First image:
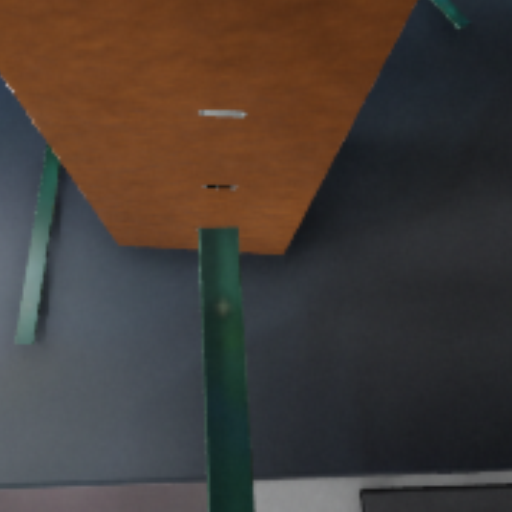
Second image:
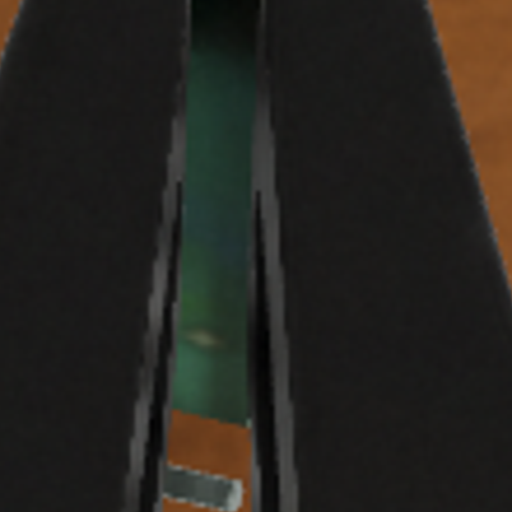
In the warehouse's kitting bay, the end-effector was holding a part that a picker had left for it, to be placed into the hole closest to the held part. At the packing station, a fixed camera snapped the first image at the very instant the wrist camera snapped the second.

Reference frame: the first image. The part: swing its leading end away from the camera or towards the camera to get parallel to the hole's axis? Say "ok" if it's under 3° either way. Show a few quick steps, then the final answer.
If it were straight, the part would be seen about 76° from end-on
It's seen about 83° from end-on
Its back end leans 83 - 76 = 7° away from the camera, so its leading end points towards the camera
Answer: Away
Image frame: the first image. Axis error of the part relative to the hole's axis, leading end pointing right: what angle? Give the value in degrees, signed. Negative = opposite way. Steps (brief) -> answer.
Leading end at [218, 227]
20 mm back along its center line: [226, 403]
If it were straight, that would be at [210, 405]
The difference has a component of 16.7 px right
At about 8.76 px/mm, that's 16.7 / 8.76 = 1.9 mm
Its back end leans asin(1.9 / 20) = 5° that way, so its leading end points left
Answer: -5
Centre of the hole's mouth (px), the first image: [222, 113]
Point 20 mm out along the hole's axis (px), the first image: [215, 259]
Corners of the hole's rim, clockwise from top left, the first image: [201, 110], [243, 112], [243, 117], [202, 115]
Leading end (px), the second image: [205, 408]
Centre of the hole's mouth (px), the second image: [184, 485]
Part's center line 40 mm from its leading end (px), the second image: [219, 24]
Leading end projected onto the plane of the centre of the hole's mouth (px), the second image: [182, 486]
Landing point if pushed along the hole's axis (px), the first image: [223, 113]
